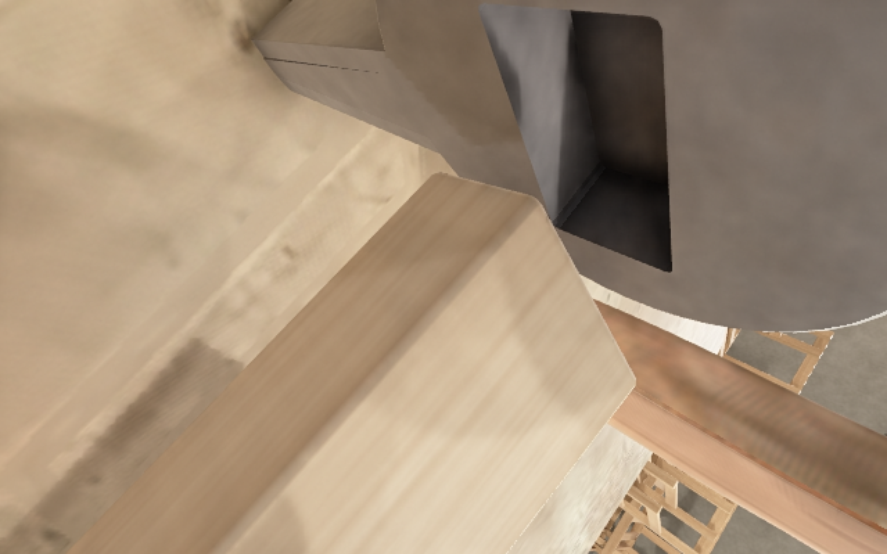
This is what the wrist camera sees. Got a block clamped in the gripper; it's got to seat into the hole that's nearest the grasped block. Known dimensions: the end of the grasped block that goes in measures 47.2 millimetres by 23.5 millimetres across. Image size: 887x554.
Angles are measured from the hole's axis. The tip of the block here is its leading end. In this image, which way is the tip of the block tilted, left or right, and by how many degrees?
Right, 3 degrees
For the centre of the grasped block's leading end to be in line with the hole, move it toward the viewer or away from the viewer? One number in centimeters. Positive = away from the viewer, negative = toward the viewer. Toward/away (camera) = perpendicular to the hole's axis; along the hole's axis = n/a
-1.24
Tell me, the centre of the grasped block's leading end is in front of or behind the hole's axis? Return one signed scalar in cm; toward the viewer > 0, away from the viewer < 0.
-1.24
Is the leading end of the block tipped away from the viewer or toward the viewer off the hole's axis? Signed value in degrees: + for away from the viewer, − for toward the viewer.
-1
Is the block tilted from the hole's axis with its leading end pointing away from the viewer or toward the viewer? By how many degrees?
toward, 1°
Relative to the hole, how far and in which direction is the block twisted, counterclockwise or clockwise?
It's twisted 13° counterclockwise.
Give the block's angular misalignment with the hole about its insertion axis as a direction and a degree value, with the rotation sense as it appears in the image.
anticlockwise 13 deg
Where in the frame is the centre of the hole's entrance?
(588, 158)
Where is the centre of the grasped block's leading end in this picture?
(544, 281)
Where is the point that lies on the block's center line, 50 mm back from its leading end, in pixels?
(336, 525)
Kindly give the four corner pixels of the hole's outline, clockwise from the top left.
(475, 2), (661, 17), (672, 274), (553, 226)
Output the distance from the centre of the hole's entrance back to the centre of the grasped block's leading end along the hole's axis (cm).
1.57 cm
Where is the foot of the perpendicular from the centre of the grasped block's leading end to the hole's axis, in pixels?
(528, 235)
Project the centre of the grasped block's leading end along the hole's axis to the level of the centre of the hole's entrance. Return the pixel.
(596, 213)
